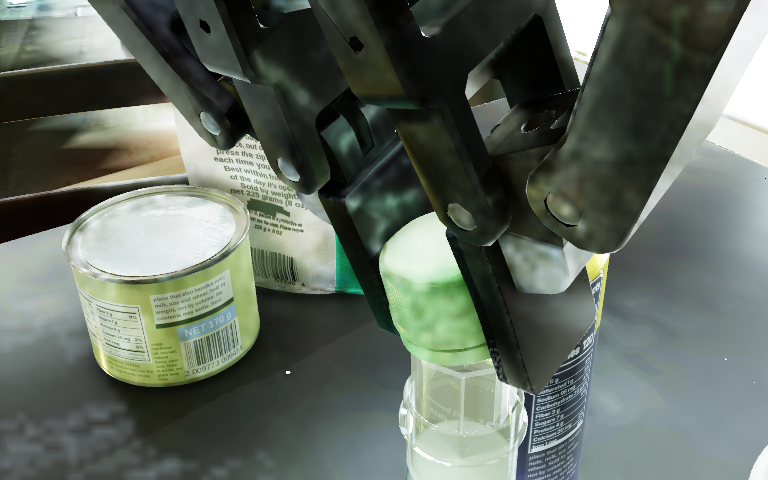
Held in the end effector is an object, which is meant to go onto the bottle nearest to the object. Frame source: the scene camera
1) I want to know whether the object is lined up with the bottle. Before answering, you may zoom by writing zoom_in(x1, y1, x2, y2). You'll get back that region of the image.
zoom_in(410, 190, 610, 390)
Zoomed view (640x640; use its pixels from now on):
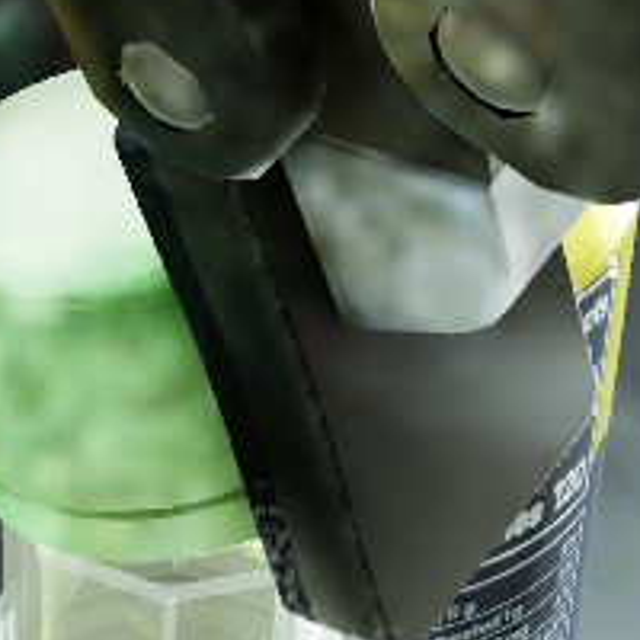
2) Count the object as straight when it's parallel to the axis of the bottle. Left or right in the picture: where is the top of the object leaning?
Left
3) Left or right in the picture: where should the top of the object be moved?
Right
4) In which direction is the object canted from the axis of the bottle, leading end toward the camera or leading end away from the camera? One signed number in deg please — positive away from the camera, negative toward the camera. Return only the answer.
2
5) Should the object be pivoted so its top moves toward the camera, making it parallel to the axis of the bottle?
no
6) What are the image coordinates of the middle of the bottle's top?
(176, 488)
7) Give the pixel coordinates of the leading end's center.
(176, 416)
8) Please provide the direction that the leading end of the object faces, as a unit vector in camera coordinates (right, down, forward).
[0.24, 0.81, 0.53]
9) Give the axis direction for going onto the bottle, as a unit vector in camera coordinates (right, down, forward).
[0.02, 0.85, 0.53]
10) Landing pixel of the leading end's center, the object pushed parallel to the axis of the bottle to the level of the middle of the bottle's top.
(174, 486)
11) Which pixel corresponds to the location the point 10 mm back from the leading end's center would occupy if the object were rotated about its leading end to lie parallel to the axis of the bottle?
(181, 275)
